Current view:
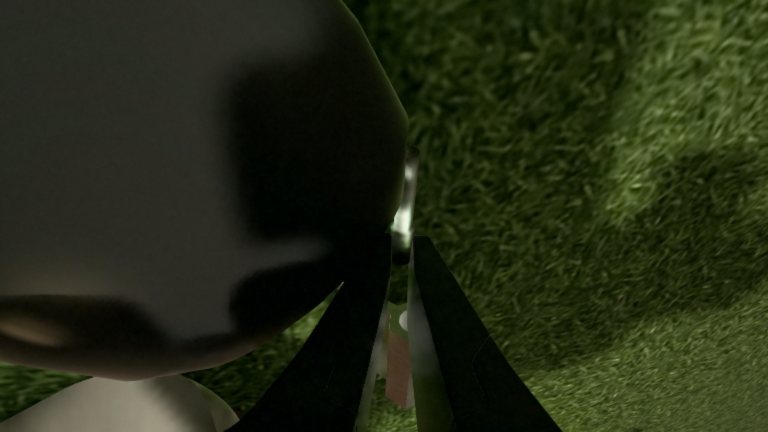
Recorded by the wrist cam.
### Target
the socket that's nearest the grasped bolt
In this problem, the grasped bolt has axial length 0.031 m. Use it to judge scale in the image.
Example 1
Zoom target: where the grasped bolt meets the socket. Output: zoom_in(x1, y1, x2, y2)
zoom_in(250, 120, 520, 390)
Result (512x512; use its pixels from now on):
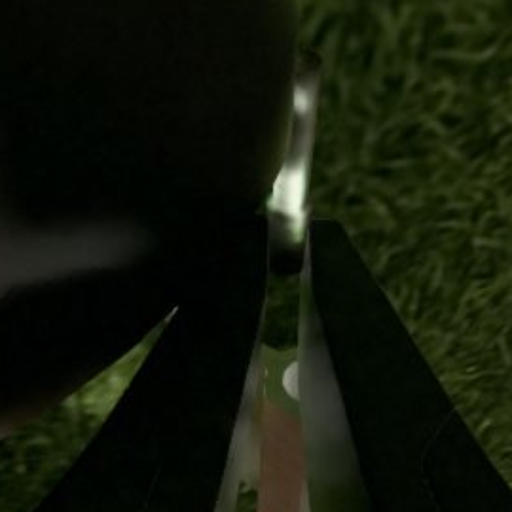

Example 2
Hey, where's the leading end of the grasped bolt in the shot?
(285, 258)

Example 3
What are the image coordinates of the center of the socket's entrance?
(310, 380)

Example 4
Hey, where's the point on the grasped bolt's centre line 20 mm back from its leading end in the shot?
(295, 139)

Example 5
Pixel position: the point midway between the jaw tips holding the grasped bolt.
(279, 244)

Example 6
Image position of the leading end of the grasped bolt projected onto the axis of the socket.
(325, 245)

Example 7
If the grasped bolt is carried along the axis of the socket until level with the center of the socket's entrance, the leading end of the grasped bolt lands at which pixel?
(275, 394)

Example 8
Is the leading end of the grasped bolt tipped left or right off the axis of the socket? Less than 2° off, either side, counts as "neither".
neither

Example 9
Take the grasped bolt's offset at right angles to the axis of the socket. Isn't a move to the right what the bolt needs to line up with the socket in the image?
Yes

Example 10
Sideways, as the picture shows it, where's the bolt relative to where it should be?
Too far left

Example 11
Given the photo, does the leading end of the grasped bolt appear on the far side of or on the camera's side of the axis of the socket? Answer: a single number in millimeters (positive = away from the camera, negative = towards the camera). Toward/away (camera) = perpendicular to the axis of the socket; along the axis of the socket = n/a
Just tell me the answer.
-3

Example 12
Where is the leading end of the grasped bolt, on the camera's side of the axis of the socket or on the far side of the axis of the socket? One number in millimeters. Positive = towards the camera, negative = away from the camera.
3
